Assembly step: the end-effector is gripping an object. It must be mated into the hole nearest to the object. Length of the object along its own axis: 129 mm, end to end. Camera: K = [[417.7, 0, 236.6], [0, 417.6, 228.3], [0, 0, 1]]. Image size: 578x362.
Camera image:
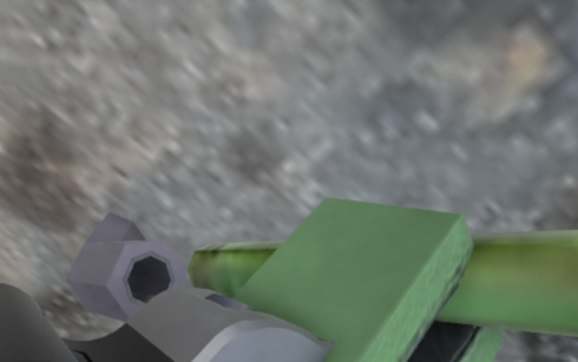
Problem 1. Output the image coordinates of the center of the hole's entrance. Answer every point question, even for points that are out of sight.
(149, 279)
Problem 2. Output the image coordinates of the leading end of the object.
(205, 270)
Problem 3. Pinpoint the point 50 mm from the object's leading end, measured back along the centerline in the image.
(406, 277)
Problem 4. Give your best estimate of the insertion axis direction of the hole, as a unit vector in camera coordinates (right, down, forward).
[-0.64, 0.05, 0.77]
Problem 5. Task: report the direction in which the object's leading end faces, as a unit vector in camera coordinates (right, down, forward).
[-0.69, 0.05, 0.72]
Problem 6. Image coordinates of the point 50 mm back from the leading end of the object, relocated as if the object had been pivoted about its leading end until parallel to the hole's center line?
(394, 280)
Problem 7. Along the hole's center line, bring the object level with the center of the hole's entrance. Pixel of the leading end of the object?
(139, 266)
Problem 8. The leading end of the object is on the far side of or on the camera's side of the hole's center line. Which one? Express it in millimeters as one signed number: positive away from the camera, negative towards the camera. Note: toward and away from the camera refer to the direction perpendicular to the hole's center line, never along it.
-4
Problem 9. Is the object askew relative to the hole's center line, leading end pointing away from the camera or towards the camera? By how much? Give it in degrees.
Towards, 4 degrees
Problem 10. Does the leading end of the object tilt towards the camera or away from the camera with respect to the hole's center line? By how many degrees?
Towards, 4 degrees
